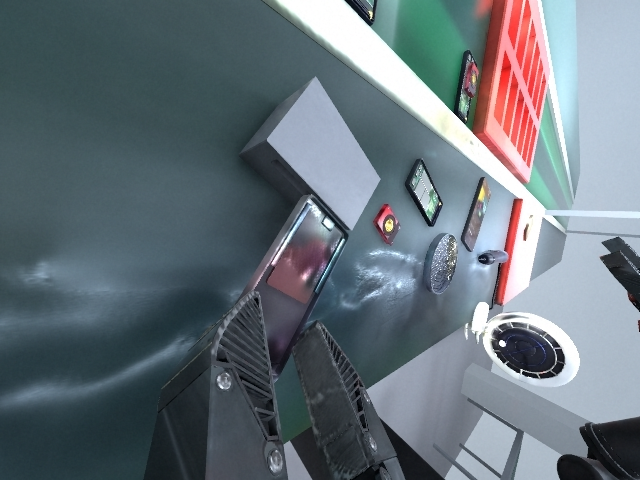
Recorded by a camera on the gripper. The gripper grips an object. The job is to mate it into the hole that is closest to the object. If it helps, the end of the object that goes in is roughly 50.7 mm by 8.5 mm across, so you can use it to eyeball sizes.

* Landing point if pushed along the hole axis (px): (333, 208)
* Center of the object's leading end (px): (329, 215)
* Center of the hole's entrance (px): (300, 188)
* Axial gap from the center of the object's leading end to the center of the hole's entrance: 6 mm
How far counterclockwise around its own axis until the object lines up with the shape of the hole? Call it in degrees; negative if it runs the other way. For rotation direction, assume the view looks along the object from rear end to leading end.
2.2
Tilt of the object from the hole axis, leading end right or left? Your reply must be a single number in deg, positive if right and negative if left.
-1.4
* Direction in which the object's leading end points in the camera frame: [0.47, -0.84, 0.27]
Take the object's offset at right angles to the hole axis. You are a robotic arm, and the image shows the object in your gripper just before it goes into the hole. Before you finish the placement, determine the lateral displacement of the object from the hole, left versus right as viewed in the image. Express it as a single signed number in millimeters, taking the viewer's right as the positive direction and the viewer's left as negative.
+28 mm
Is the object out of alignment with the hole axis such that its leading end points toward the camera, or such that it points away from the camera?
Away
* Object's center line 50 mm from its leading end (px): (294, 277)
